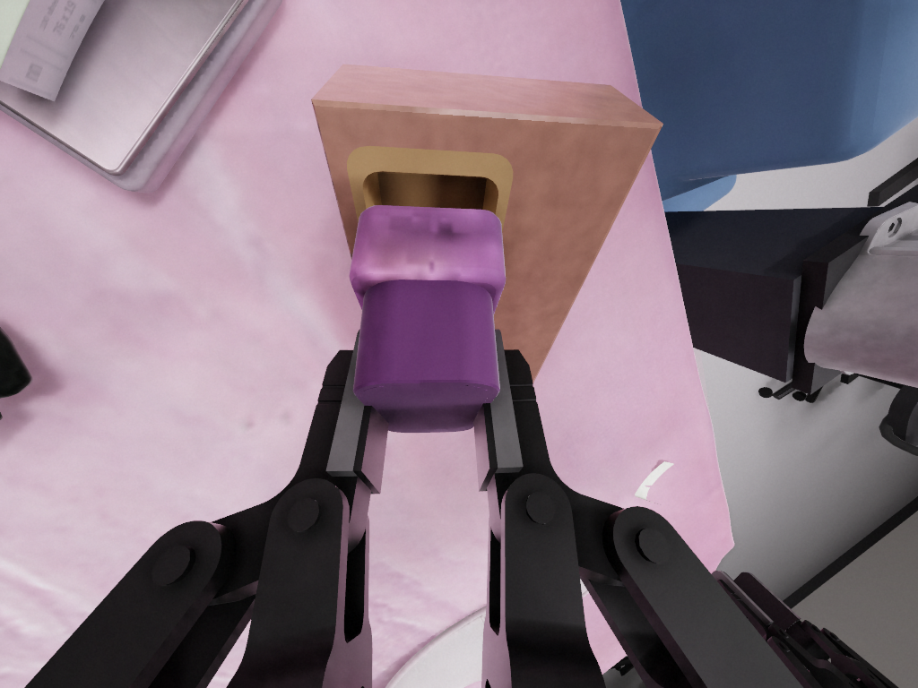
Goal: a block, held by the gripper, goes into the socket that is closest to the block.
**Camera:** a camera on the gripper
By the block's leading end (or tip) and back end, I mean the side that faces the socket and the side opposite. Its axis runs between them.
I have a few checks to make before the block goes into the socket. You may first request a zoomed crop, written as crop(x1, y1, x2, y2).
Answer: crop(240, 40, 760, 560)
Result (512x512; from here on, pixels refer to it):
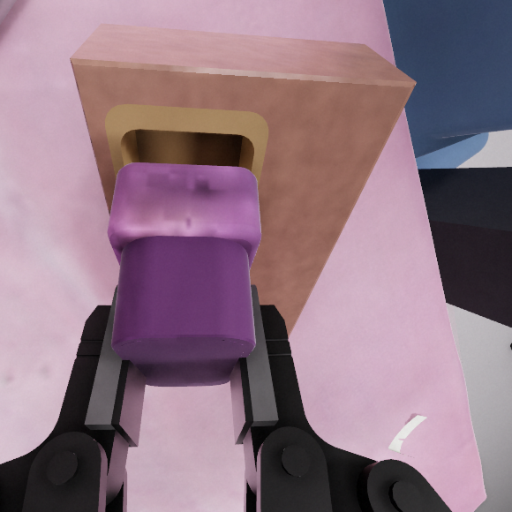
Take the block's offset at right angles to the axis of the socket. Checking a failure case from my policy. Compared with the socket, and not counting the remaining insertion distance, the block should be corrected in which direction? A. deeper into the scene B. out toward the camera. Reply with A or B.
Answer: A
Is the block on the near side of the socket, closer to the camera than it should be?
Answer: Yes
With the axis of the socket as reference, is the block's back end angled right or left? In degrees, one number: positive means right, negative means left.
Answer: 1
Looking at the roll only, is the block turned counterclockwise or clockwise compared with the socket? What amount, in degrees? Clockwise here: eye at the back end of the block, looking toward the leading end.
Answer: 0°
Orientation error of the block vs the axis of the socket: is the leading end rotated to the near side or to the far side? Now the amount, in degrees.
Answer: near side, 14°
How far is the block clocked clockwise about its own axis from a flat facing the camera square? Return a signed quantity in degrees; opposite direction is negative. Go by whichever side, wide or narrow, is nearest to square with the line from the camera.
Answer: 0
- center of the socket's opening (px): (188, 233)
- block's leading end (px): (188, 243)
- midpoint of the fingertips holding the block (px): (188, 322)
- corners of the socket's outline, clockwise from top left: (117, 128), (257, 135), (230, 294), (146, 294)
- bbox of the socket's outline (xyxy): [117, 128, 257, 294]
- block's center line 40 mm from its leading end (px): (188, 370)
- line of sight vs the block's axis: 55°
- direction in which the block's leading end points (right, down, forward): [-0.03, -0.91, 0.41]
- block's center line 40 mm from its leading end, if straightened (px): (186, 357)
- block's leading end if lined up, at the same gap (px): (188, 251)
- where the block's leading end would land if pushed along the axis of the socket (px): (189, 225)
